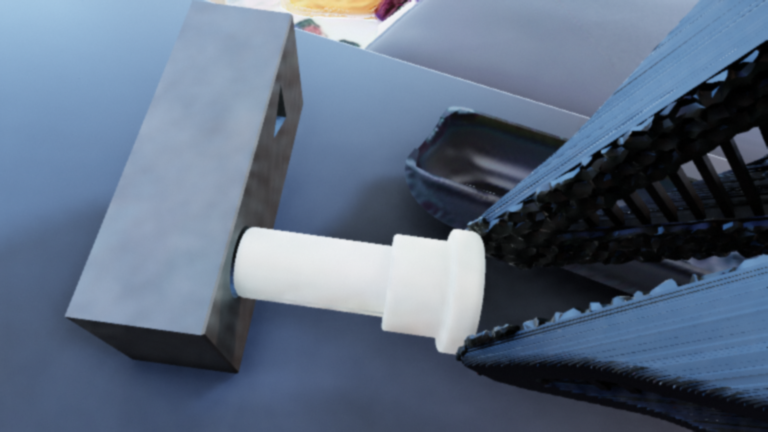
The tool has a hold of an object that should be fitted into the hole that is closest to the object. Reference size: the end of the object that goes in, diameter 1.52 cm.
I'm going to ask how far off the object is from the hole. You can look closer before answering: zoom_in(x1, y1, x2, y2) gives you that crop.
zoom_in(100, 42, 490, 432)
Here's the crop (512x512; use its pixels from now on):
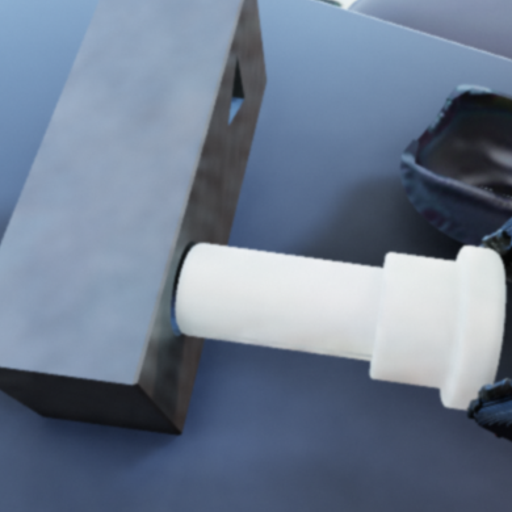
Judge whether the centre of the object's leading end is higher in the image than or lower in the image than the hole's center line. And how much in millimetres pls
0 mm
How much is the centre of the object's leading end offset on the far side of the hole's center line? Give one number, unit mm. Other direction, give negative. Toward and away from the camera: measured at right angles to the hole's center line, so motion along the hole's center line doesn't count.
-6
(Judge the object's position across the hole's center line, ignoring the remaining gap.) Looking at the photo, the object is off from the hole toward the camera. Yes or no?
Yes
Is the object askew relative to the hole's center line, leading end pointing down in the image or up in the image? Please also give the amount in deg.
Up, 0.2 deg
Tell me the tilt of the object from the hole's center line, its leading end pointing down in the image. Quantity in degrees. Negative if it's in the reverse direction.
-0.2
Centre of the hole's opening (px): [185, 288]
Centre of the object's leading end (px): [187, 288]
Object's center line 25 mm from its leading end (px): [337, 308]
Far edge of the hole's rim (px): [196, 289]
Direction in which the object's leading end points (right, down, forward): [-0.99, -0.14, 0.00]
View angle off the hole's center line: 75.9 deg
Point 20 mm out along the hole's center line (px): [299, 303]
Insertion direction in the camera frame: [-0.99, -0.13, 0.01]
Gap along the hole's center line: 2 mm
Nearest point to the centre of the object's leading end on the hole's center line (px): [195, 289]
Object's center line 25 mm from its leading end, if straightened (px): [337, 308]
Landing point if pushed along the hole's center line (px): [177, 286]
